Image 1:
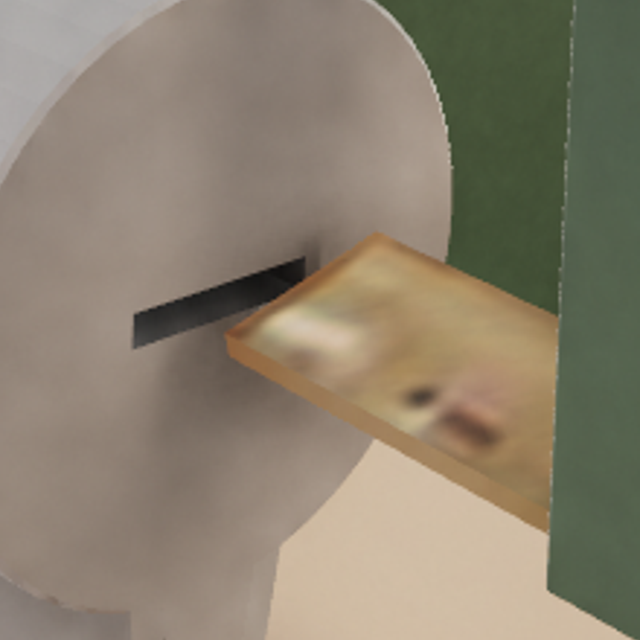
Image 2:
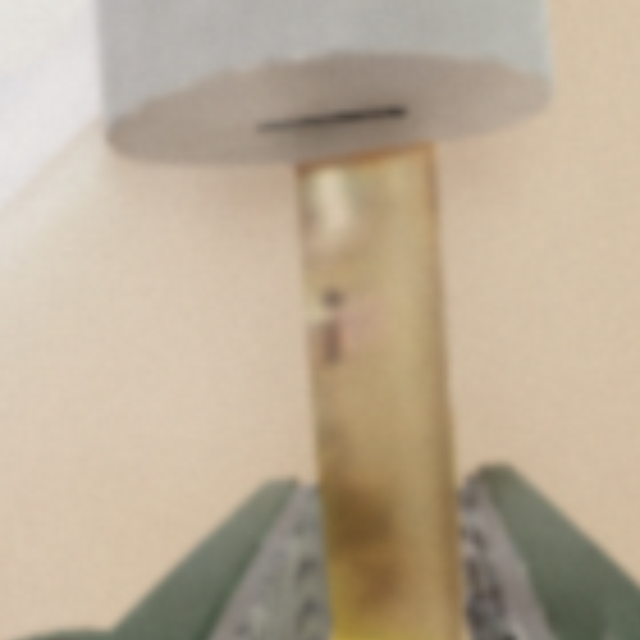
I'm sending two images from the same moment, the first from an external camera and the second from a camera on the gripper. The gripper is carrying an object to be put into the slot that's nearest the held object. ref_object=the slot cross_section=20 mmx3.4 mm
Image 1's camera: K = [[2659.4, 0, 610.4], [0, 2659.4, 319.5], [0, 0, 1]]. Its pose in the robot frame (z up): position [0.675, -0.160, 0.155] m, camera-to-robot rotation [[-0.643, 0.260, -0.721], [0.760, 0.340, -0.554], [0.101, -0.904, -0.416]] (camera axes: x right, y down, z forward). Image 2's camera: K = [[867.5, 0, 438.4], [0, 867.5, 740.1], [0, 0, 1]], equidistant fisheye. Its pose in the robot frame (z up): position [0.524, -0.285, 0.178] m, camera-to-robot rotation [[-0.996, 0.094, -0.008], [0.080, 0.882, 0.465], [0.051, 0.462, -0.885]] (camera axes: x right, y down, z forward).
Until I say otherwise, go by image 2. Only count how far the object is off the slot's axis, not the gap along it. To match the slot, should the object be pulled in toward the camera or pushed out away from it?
Pushed out
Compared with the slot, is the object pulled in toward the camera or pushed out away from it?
Pulled in
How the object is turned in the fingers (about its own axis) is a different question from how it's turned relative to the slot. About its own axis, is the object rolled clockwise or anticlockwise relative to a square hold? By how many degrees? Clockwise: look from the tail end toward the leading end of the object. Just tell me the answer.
13.0 degrees anticlockwise
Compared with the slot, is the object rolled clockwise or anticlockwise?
Anticlockwise
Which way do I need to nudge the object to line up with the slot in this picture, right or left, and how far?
Left, 4.2 mm
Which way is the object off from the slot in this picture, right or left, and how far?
Right, 4.2 mm
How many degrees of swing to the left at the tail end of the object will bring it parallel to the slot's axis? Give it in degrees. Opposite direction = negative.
-1.3
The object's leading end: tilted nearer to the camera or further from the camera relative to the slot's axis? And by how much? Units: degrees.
0.3 degrees nearer
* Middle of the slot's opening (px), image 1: [221, 301]
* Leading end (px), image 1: [300, 290]
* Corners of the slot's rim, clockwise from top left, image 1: [133, 313], [305, 256], [303, 290], [131, 350]
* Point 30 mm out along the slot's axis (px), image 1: [472, 426]
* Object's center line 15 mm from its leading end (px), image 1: [422, 352]
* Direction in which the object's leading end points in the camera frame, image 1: [-0.74, -0.35, 0.57]
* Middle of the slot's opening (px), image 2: [330, 118]
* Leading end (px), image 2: [365, 149]
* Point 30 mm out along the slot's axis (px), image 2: [350, 326]
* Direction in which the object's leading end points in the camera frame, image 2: [-0.06, -0.88, -0.47]
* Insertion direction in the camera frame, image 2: [-0.08, -0.88, -0.46]
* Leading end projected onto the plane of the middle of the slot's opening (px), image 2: [361, 112]
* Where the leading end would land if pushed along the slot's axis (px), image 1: [258, 270]
